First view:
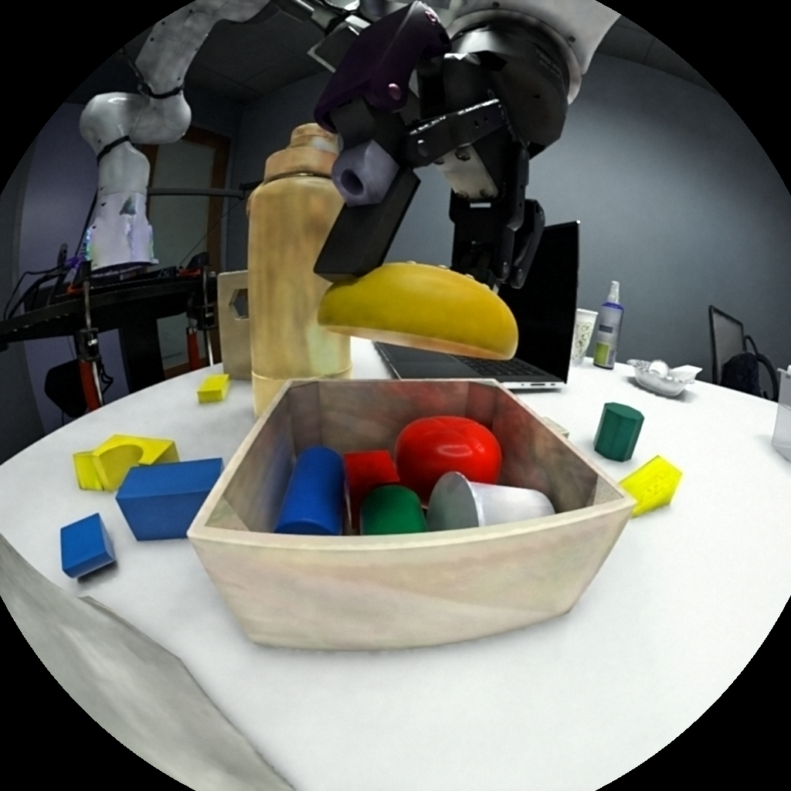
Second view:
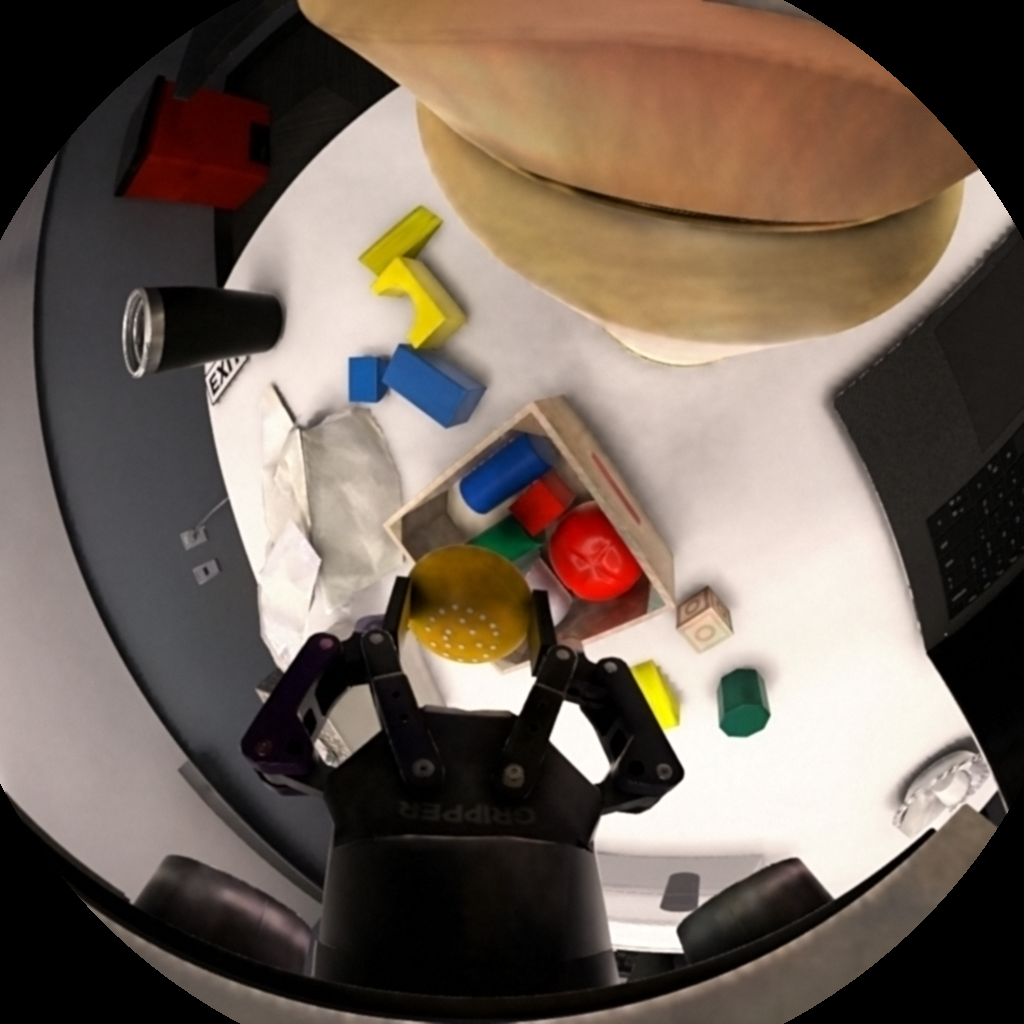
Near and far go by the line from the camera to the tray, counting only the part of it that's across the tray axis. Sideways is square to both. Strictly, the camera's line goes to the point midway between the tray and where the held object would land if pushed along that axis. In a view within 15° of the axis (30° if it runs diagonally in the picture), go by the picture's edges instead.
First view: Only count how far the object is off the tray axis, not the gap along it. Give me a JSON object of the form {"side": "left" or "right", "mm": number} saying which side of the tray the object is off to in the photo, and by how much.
{"side": "left", "mm": 0.7}

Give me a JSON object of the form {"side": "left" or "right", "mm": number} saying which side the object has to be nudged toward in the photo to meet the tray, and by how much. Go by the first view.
{"side": "right", "mm": 0.7}

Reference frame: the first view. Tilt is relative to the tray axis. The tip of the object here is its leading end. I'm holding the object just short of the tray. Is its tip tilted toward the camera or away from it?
Toward the camera.

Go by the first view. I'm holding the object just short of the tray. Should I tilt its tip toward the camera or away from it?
Away from the camera.

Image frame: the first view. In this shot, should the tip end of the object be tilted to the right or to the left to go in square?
It should be tilted to the right.

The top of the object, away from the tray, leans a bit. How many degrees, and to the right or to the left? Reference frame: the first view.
6° to the right

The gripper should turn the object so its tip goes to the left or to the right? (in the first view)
So the tip goes to the right.

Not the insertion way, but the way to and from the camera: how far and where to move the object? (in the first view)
13.0 mm farther from the camera
